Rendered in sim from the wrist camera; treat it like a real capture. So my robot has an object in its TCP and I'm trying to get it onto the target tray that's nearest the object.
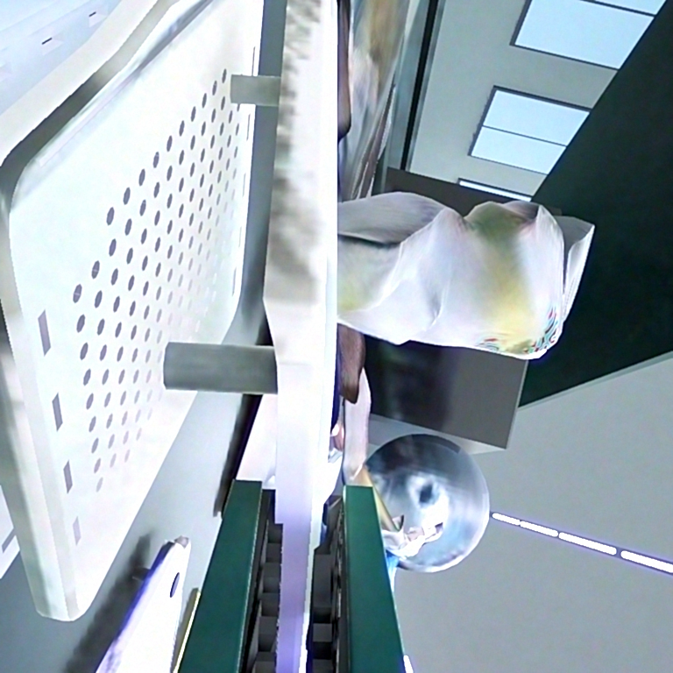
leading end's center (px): [216, 359]
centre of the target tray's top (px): [176, 271]
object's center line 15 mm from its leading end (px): [288, 363]
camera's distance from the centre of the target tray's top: 17.2 cm
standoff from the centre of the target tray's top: 15.7 mm
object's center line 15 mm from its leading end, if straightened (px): [285, 378]
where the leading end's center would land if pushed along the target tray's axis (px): [145, 340]

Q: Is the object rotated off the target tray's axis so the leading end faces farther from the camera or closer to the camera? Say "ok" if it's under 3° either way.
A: closer

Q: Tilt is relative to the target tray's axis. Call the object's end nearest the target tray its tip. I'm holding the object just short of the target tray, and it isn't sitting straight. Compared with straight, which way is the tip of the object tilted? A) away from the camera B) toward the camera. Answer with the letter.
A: B

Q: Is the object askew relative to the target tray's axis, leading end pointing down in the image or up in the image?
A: down

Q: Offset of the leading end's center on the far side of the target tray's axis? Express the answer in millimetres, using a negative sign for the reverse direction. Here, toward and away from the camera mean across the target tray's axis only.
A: -8.8

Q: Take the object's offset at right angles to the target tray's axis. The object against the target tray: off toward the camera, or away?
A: toward the camera

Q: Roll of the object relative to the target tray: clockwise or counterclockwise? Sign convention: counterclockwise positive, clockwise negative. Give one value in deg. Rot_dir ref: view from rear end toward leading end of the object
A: 0

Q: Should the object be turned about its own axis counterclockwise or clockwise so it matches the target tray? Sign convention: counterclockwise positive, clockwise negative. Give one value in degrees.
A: 0
